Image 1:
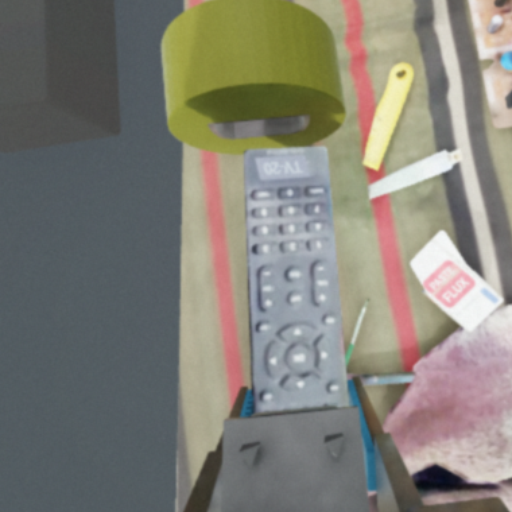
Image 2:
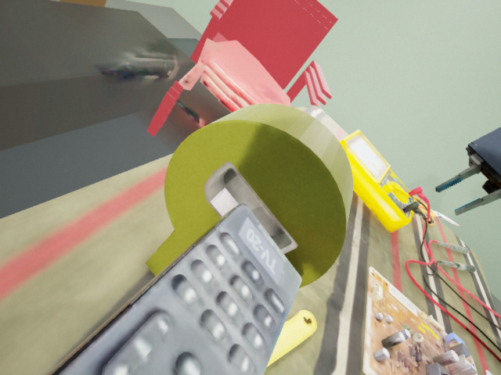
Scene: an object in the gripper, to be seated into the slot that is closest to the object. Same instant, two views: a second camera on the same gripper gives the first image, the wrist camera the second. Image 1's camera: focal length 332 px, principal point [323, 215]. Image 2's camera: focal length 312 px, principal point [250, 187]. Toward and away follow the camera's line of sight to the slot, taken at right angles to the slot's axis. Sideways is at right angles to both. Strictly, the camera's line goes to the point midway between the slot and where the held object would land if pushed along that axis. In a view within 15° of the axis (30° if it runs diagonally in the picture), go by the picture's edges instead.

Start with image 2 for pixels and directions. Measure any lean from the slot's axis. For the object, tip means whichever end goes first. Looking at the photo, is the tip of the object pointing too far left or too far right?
It's pointing too far right.
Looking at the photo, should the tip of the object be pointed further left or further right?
It should be pointed further left.
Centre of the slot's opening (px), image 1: [261, 128]
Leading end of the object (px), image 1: [285, 152]
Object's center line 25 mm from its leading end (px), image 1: [288, 198]
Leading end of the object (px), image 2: [258, 248]
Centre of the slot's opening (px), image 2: [245, 216]
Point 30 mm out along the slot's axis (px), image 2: [219, 250]
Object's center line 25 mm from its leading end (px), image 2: [233, 283]
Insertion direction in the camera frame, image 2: [0.35, -0.41, 0.84]
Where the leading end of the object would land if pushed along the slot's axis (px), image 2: [270, 228]
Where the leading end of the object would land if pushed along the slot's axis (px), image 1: [282, 121]
